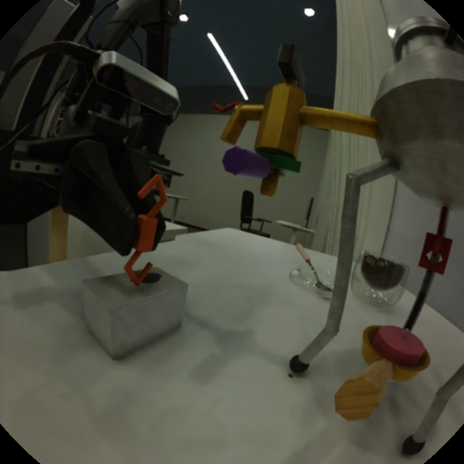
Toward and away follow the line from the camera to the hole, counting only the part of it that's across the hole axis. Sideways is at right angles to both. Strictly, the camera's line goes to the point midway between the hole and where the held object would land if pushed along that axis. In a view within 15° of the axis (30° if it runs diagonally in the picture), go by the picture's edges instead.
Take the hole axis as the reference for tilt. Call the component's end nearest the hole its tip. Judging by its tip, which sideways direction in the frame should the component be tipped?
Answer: Right
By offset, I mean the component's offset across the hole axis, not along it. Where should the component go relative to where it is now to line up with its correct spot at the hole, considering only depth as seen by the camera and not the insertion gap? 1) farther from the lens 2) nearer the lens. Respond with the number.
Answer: 1
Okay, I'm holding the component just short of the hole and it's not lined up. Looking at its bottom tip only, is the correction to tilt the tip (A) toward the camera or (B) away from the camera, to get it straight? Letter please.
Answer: A
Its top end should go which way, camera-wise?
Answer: Away from the camera.
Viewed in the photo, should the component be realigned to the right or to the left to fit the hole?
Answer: Right
